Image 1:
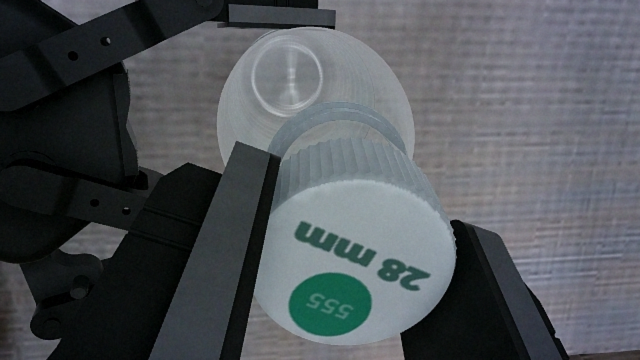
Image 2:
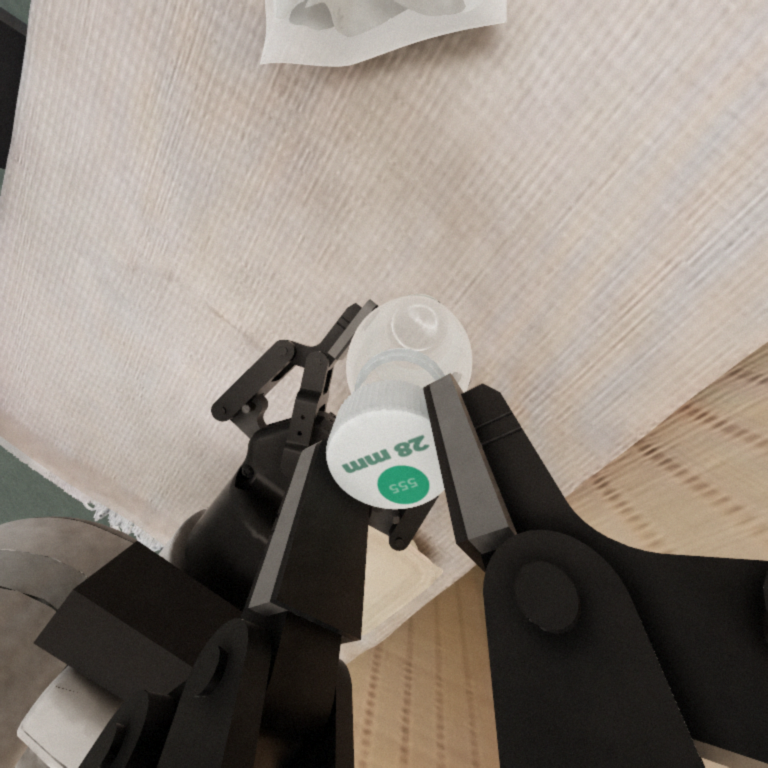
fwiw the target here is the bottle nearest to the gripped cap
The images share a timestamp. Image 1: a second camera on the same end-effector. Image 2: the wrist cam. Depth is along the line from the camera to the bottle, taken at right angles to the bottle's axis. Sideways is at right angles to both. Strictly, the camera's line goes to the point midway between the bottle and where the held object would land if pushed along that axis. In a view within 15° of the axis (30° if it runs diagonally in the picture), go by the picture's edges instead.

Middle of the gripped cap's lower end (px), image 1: (345, 222)
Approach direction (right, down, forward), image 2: [0.15, -0.30, 0.94]
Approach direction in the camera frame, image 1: [-0.13, -0.31, 0.94]
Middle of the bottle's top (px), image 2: (396, 415)
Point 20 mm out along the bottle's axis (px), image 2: (386, 452)
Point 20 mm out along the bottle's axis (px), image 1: (379, 258)

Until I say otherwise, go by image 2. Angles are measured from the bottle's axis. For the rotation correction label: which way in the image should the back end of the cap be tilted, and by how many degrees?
Left, 6°

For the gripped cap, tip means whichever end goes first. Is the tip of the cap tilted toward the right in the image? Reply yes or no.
no
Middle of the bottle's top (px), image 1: (351, 204)
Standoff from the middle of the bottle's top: 5.2 mm
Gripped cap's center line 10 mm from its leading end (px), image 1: (351, 258)

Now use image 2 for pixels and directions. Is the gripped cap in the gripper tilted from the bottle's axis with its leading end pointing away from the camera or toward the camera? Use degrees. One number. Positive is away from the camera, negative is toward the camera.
-8

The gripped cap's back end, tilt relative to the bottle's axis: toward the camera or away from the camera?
Away
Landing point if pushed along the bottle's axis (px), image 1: (340, 210)
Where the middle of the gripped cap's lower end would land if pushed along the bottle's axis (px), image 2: (394, 422)
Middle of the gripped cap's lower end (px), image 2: (392, 430)

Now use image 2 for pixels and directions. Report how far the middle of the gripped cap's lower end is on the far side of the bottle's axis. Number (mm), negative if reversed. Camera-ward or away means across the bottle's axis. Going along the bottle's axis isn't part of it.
2.3

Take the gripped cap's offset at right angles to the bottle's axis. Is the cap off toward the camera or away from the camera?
away from the camera
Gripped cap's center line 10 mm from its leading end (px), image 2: (390, 455)
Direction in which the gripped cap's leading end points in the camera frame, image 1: [-0.04, -0.44, 0.89]
